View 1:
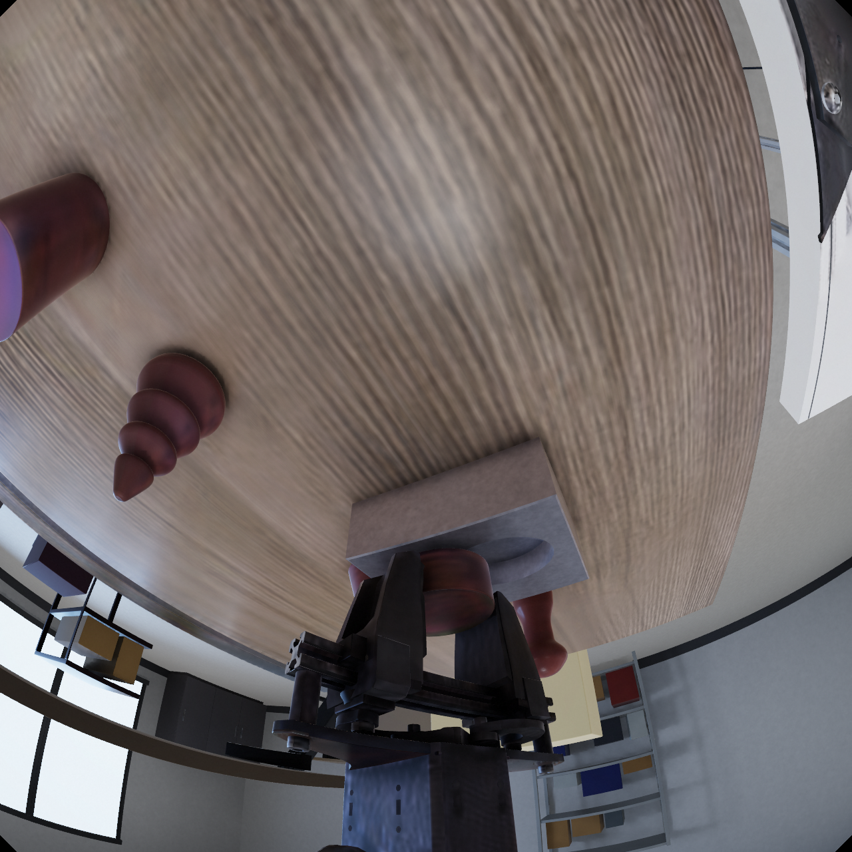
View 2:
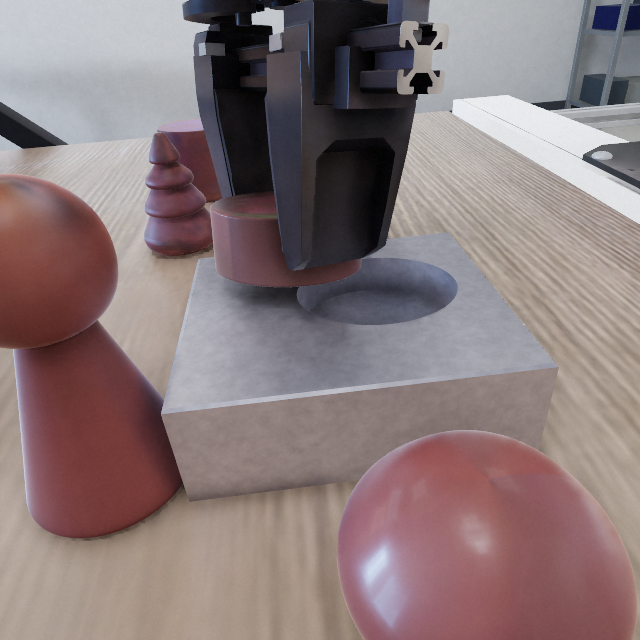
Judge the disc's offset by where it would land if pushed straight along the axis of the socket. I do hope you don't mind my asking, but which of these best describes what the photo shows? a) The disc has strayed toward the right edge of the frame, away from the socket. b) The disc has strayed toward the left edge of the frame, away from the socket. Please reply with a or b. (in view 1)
b

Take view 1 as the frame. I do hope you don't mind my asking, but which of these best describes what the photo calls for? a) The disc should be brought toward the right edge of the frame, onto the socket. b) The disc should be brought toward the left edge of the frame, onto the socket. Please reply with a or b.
a

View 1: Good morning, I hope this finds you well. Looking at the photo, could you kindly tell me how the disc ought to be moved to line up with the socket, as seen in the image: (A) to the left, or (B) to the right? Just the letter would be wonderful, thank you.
B

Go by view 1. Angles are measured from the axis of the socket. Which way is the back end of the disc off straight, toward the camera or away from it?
Toward the camera, by 8°.
